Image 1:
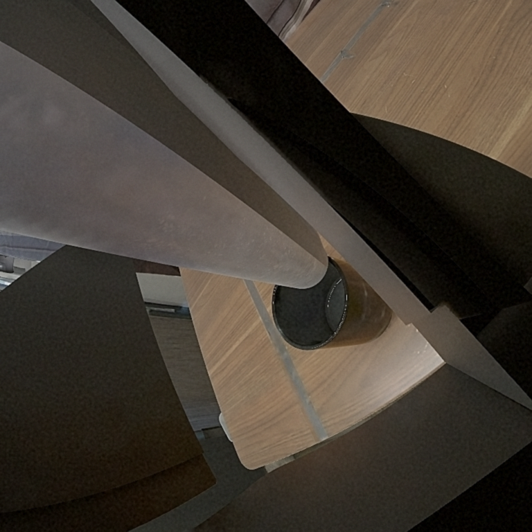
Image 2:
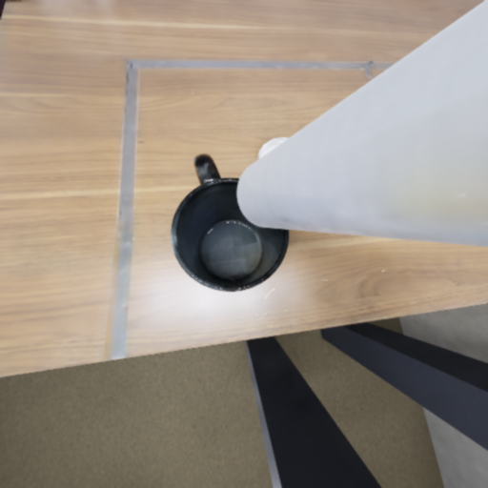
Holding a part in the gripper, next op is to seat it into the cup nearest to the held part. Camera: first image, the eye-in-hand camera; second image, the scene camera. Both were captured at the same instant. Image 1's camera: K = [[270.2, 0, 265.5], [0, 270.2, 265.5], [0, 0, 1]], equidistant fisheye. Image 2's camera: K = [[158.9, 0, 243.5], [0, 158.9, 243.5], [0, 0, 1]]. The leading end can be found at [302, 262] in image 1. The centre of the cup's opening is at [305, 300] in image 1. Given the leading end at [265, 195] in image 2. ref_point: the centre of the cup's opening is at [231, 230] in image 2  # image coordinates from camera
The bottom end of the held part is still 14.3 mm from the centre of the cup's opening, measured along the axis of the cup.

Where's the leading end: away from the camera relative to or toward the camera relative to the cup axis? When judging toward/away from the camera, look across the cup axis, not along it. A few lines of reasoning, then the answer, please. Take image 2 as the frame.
Image 2: leading end at [265, 195], cup at [231, 230]
Image 1: leading end at [302, 262], cup at [305, 300]
Let g be the gap along the axis, d the offset away from image 2's camera, and s the offset to the right in image 2
s ≈ 17.8 mm
In image 2 it looks 25.2 mm out along the axis: 0.28 g + 0.93 d - 0.24 s = 25.2
In image 1 it looks 6.0 mm out along the axis: 0.65 g + 0.33 d - 0.69 s = 6.0
Solving: g = 14.2 mm, d = 27.4 mm
Answer: Away
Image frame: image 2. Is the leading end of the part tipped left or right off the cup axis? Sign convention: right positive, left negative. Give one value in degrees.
-24
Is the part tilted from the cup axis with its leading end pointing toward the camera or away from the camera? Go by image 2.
Away
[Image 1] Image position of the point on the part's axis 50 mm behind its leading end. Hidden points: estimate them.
[286, 253]
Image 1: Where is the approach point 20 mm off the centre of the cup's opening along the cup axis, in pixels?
[290, 298]
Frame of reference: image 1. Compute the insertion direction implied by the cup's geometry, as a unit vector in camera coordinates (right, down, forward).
[0.74, 0.17, 0.65]
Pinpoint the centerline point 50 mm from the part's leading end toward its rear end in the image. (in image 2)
[326, 180]
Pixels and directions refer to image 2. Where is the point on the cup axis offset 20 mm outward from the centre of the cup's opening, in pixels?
[231, 221]
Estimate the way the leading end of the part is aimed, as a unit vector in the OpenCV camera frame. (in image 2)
[-0.41, -0.14, 0.90]
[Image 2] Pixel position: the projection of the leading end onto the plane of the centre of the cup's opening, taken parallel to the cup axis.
[262, 204]
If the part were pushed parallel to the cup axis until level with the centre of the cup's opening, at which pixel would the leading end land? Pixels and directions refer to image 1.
[312, 265]
